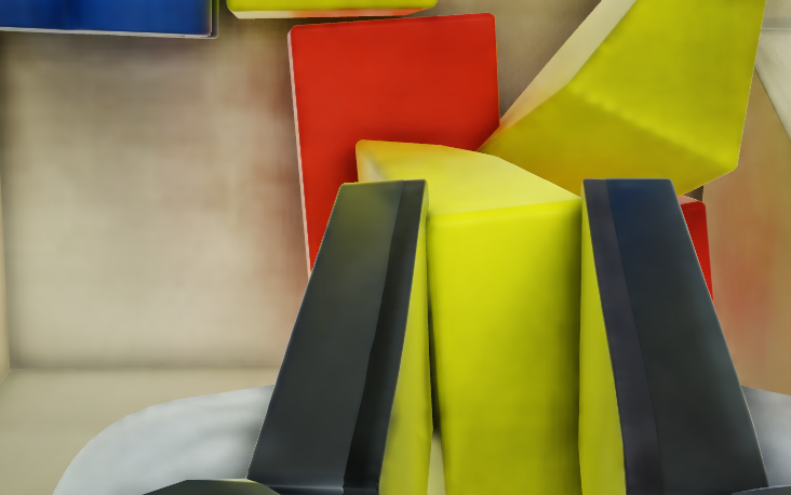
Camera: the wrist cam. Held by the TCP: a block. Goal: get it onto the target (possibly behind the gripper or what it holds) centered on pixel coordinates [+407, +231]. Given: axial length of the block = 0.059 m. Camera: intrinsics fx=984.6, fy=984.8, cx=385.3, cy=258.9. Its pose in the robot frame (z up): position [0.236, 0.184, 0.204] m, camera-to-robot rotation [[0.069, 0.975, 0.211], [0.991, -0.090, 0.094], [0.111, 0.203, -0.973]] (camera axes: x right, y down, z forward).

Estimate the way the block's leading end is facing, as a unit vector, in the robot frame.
[-0.01, -0.02, -1.00]
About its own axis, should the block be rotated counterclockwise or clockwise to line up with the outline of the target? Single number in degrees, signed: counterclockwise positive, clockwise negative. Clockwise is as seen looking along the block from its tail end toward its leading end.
-1
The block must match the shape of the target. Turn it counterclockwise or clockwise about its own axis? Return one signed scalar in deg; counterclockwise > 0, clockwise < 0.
-1
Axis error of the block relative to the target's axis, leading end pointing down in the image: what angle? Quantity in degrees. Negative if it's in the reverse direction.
-1
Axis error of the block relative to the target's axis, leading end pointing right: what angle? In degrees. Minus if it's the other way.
-1
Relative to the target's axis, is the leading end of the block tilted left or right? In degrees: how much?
1° left
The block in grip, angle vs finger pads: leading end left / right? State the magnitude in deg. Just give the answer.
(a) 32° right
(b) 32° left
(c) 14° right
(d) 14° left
d
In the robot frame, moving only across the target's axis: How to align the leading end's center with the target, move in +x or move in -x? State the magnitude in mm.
1 mm -x
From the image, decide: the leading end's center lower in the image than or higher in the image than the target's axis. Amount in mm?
1 mm lower
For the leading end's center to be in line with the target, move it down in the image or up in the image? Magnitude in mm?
1 mm up
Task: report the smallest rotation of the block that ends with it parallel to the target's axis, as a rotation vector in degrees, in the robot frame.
[1, -1, 0]
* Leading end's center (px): [411, 239]
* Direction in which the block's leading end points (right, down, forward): [-0.13, -0.21, 0.97]
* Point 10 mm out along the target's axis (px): [417, 245]
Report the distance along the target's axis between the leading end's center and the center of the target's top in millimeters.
Can't tell exactly when looking along the axis: probably 0 to 7 mm. A look from the side would settle it.
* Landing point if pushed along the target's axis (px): [409, 235]
